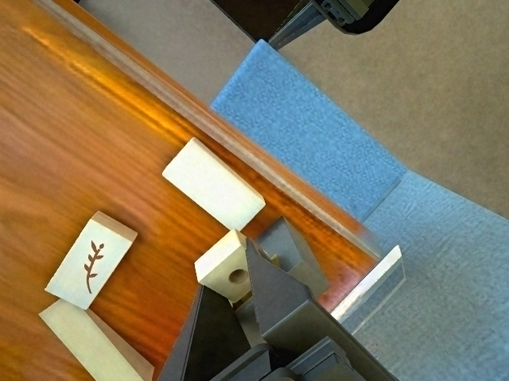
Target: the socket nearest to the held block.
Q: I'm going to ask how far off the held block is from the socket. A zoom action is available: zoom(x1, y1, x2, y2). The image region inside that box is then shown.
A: zoom(200, 200, 310, 310)
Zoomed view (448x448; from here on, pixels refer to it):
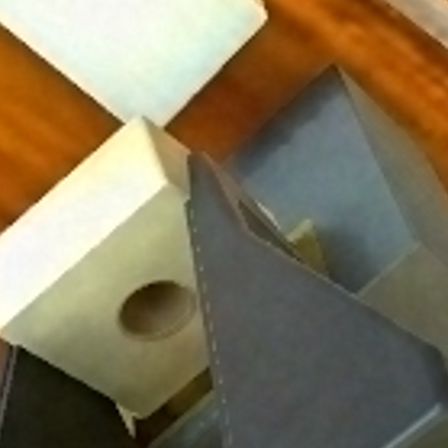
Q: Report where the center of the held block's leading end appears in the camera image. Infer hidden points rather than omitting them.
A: (210,316)
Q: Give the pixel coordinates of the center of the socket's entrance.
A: (216,345)
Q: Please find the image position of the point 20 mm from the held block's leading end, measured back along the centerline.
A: (117,253)
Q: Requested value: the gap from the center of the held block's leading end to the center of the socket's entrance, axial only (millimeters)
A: 3.5
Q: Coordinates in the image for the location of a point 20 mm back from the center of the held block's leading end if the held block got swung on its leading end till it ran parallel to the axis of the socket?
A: (111,228)
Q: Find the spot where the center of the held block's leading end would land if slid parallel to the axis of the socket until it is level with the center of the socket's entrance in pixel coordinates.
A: (227,331)
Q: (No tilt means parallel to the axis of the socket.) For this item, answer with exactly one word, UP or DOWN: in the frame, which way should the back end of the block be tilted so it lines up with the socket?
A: UP
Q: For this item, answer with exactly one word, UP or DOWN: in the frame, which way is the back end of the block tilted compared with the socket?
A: DOWN
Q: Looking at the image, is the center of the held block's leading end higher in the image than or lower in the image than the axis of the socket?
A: Higher
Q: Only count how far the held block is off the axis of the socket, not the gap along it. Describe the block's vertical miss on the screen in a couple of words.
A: Too far up
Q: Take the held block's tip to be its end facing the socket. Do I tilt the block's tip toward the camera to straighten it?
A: Yes.
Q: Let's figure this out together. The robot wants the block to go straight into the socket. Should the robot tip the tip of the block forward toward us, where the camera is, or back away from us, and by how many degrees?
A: Forward toward us, 16 degrees.
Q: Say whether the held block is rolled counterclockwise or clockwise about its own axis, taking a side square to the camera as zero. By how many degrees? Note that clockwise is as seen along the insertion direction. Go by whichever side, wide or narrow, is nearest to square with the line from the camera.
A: 26° clockwise
